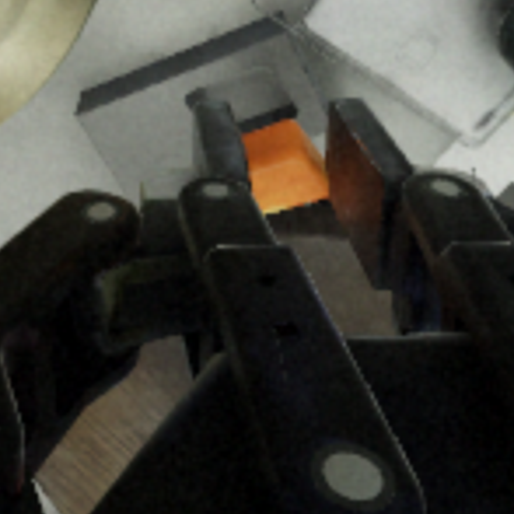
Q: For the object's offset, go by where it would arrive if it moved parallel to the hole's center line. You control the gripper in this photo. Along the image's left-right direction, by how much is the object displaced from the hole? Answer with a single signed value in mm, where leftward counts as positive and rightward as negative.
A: -5.2 mm
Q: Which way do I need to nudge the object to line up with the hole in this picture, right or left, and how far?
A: Left, 5.2 mm
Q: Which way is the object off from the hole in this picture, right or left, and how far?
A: Right, 5.2 mm
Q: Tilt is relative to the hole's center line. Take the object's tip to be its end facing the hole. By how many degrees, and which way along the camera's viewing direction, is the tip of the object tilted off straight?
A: 7° toward the camera
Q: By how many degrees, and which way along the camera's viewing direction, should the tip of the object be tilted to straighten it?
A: 7° away from the camera
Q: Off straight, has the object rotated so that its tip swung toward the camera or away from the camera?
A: Toward the camera
